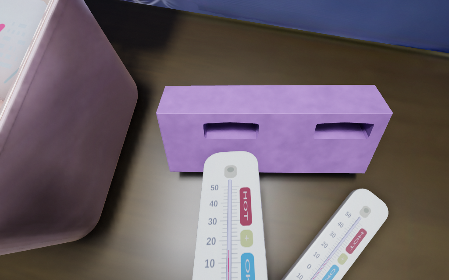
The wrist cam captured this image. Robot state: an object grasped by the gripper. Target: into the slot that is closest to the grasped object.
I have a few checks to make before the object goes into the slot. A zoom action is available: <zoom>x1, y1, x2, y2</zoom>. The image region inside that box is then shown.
<zoom>110, 50, 340, 280</zoom>
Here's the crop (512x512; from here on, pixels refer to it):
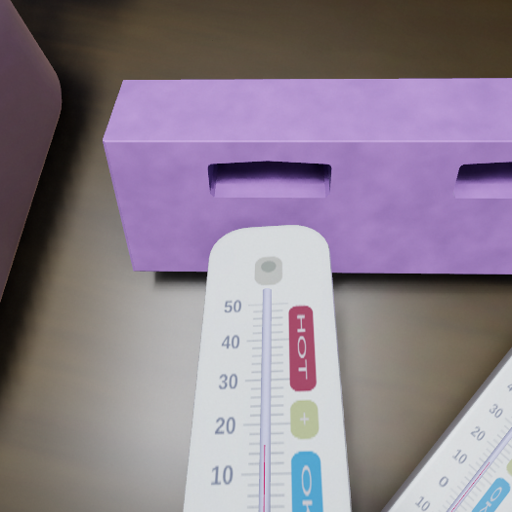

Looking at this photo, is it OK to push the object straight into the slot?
Not yet. Twist the object 4.8 deg clockwise, as seen from its tail end. Then push it straight in.

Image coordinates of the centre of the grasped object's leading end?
(270, 235)

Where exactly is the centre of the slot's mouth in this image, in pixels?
(269, 179)

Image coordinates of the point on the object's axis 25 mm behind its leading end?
(269, 310)

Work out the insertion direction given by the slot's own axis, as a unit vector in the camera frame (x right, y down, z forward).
[0.03, -0.68, 0.73]

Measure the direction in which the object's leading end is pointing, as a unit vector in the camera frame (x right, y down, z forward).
[0.02, -0.68, 0.73]

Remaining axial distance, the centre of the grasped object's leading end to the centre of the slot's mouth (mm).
22.5 mm

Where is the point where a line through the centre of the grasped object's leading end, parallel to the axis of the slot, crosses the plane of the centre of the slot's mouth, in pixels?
(271, 180)

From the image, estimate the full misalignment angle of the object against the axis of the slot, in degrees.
0.6 deg
